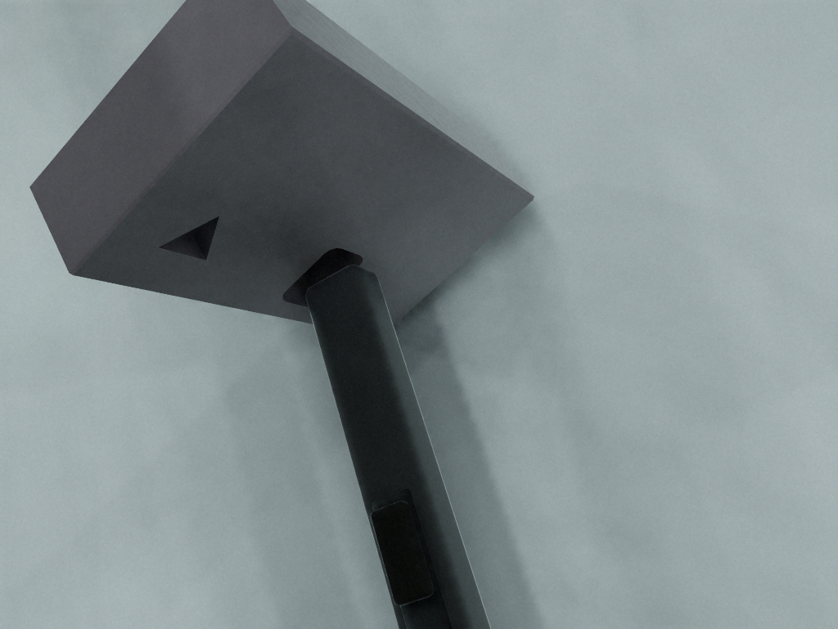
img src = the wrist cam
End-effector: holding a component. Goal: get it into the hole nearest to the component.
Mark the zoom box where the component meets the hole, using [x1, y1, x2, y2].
[150, 120, 530, 500]
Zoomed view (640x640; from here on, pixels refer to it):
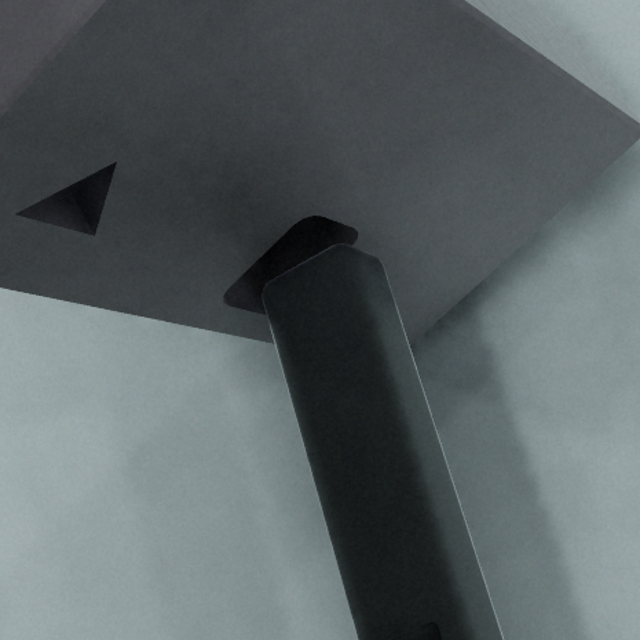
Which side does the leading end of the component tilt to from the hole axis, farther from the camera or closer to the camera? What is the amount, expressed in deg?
3° closer
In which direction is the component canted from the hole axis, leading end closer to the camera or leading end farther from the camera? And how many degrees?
3° closer
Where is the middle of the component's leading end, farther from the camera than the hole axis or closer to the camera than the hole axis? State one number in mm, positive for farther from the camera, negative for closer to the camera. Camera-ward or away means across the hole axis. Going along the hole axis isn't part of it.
-3
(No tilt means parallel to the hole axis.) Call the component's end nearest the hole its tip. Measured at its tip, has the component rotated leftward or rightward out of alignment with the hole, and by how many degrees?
Rightward, 14°
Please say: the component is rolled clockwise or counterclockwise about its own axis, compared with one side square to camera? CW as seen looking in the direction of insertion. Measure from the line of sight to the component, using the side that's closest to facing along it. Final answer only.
Counterclockwise
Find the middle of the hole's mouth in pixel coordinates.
(291, 266)
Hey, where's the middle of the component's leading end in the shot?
(318, 267)
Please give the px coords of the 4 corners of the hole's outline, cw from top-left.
(213, 302), (307, 211), (366, 232), (276, 317)
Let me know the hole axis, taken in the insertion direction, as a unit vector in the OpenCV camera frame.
[-0.51, -0.76, 0.40]
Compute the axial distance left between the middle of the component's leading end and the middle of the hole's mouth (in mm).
4
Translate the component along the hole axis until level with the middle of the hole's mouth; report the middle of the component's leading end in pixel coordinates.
(304, 244)
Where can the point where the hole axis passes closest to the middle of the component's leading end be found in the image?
(305, 289)
